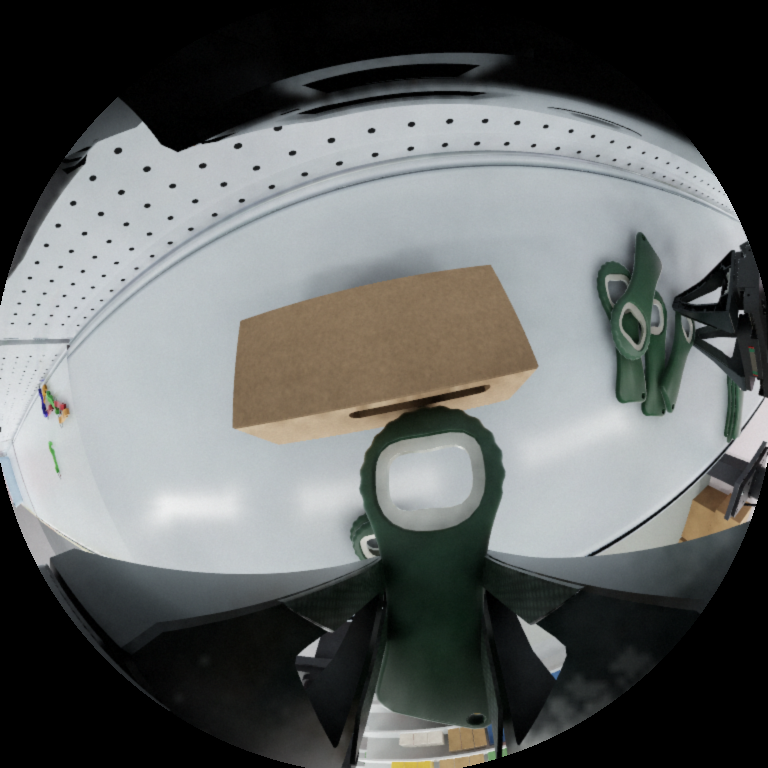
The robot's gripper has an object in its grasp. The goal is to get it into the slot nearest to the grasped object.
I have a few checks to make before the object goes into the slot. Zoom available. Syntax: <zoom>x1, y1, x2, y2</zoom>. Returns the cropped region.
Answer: <zoom>140, 280, 580, 720</zoom>
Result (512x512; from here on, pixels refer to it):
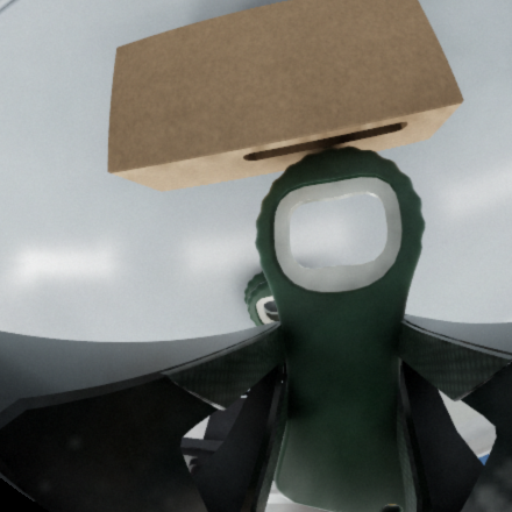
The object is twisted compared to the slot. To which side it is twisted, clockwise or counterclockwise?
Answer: Counterclockwise
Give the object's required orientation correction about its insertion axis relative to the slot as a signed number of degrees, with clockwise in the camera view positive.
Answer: 14.5°
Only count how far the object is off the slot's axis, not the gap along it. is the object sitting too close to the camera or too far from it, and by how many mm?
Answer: too far from the camera, 4.6 mm
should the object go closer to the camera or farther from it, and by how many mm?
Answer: closer to the camera, 4.6 mm
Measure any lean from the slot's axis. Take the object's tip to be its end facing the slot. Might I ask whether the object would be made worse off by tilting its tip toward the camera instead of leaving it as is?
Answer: No
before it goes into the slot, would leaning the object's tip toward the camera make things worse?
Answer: no
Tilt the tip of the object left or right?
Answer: Left
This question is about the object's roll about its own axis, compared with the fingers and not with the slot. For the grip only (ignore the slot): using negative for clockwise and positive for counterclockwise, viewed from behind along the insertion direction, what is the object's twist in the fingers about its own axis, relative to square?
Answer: 13.8°
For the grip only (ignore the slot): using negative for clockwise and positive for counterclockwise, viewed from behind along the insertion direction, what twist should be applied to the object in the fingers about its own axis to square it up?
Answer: -13.8°
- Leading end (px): (328, 148)
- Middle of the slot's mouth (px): (326, 142)
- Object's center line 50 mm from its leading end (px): (344, 330)
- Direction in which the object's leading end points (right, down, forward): [-0.03, -0.84, 0.55]
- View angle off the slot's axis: 73.3°
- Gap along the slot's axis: 0.6 mm
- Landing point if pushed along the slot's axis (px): (328, 146)
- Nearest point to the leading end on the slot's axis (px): (327, 144)
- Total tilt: 13.2°
